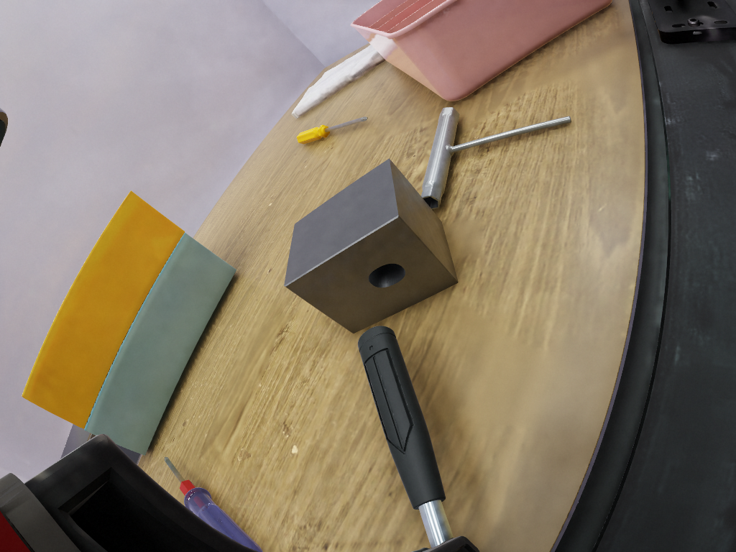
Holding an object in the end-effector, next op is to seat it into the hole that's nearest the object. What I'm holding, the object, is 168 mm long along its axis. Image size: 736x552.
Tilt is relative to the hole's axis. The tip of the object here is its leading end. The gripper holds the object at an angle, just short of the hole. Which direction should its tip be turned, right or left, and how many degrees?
Right, 11 degrees
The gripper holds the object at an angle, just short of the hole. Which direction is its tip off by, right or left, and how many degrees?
Left, 11 degrees
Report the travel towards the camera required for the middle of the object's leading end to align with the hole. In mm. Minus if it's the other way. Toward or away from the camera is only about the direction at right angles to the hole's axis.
10.0
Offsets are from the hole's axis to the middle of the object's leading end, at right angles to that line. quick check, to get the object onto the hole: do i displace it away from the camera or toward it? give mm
toward the camera, 10.0 mm
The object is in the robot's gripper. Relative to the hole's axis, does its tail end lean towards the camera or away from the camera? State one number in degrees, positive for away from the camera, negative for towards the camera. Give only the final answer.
-5
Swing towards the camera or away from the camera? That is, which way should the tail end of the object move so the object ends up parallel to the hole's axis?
away
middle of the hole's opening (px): [386, 276]
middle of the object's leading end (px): [375, 335]
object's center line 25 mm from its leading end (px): [388, 378]
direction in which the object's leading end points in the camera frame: [-0.22, -0.63, 0.74]
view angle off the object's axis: 51 degrees
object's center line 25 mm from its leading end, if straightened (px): [377, 382]
